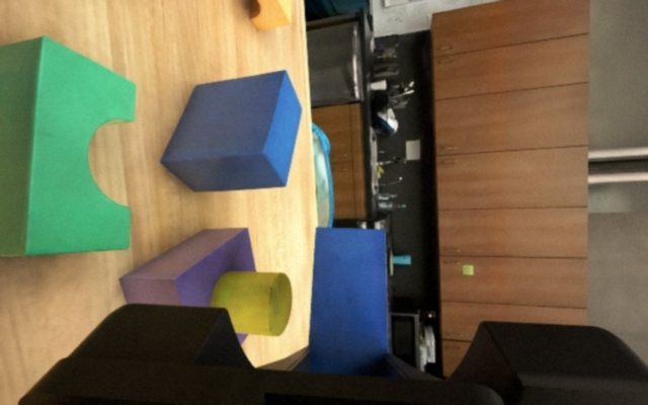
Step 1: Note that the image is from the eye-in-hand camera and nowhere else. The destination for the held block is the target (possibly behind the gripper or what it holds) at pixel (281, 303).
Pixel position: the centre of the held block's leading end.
x=317, y=305

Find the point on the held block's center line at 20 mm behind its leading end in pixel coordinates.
x=351, y=306

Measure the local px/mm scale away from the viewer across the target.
0.6

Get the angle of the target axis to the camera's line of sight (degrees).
66

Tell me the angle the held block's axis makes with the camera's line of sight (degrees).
85

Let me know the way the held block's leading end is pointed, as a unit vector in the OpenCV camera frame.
[-1.00, -0.02, 0.08]

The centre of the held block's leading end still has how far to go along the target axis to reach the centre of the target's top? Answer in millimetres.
25.3 mm

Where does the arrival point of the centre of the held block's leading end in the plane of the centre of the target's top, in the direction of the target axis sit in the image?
x=278, y=303

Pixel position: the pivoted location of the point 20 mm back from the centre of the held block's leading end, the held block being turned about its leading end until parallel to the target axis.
x=350, y=306

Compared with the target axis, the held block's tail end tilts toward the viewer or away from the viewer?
Away

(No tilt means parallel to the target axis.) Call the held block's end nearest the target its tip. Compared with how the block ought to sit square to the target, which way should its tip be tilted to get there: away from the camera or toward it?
Away from the camera

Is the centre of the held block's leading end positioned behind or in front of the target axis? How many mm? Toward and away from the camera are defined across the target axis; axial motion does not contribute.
4.5 mm in front

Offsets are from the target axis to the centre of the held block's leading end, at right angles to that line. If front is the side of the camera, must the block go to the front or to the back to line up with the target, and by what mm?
To the back, 4.5 mm.

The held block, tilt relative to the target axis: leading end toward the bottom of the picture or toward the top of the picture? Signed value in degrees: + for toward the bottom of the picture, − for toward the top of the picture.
0

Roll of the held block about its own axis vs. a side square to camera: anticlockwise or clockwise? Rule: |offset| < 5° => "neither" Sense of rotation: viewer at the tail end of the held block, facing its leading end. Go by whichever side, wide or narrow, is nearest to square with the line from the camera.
neither
